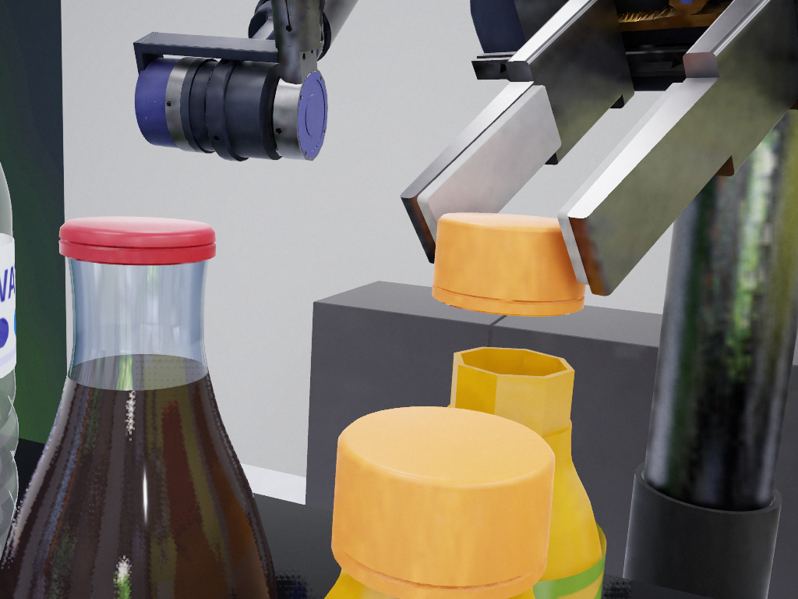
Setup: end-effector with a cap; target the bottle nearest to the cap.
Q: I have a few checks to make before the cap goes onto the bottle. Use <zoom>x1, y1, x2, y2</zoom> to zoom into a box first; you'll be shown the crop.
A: <zoom>350, 130, 640, 420</zoom>
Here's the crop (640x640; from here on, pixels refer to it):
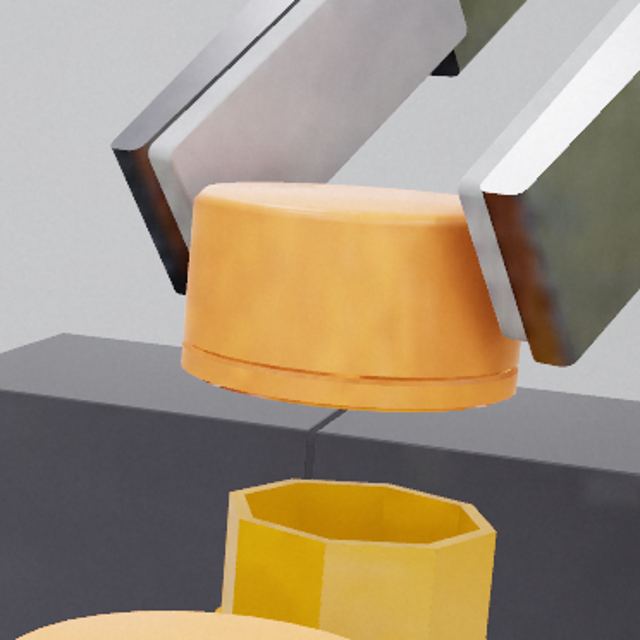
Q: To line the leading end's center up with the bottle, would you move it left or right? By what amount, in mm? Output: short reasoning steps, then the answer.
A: Leading end at (346, 379), bottle at (359, 511)
Gap along the axis ≈ 13.6 mm
Pushed straight on, it lands at (335, 514)
Its miss has a component of 23.5 px left
Scale that way ≈ 10.15 px/mm
Offset = 23.5 / 10.15 = 2.3 mm
=> Right, 2.3 mm
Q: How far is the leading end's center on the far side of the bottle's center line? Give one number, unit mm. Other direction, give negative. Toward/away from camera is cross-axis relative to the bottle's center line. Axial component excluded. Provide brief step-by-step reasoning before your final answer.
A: Leading end at (346, 379), bottle at (359, 511)
Gap along the axis ≈ 13.6 mm
Pushed straight on, it lands at (335, 514)
Its miss has a component of 5.3 px closer to the camera
Scale that way ≈ 2.46 px/mm
Offset = 5.3 / 2.46 = 2.2 mm
=> -2.2
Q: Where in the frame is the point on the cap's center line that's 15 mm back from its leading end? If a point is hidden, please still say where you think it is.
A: (359, 225)
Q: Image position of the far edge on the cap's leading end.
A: (349, 352)
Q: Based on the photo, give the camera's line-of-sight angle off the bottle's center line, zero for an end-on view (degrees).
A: 76 degrees
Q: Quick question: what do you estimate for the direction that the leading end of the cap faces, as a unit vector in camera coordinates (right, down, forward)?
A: [-0.06, 0.98, 0.18]
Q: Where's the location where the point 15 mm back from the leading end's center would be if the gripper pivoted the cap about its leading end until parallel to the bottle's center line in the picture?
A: (359, 225)
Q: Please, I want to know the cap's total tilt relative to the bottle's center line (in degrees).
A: 0 degrees
